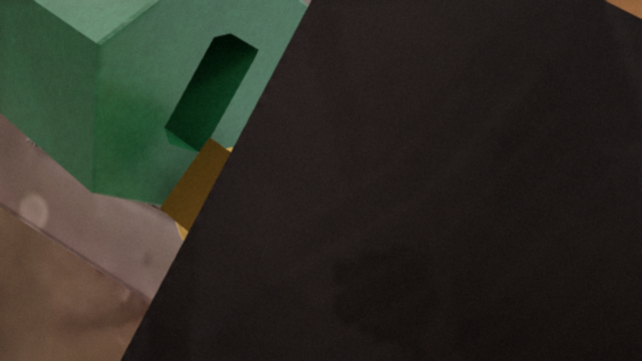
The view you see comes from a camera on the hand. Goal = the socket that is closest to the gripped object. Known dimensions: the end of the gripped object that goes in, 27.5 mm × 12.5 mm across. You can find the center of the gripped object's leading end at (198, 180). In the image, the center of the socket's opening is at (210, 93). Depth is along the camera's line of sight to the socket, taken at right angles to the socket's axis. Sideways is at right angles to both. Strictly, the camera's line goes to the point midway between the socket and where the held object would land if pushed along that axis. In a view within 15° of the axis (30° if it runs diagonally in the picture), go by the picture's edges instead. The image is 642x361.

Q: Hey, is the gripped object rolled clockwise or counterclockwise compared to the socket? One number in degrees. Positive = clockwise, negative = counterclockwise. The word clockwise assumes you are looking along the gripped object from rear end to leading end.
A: 9.4
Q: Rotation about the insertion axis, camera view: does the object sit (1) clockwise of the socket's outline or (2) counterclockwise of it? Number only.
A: 1
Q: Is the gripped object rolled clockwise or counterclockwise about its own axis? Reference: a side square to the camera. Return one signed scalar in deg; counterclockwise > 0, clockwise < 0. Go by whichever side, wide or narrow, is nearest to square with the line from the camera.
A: 4.9
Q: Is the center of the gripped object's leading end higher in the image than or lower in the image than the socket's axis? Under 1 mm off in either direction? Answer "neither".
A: lower
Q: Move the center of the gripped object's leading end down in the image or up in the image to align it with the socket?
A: up
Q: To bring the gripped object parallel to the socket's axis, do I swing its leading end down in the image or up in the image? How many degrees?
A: 0.0°
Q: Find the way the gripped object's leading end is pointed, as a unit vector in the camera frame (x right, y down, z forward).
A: [-0.72, -0.48, 0.51]
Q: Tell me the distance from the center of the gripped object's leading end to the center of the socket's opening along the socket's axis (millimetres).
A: 12 mm
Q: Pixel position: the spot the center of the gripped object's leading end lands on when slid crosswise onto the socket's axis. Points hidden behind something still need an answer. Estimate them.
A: (239, 113)
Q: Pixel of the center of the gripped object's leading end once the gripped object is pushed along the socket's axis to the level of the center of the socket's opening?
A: (170, 159)
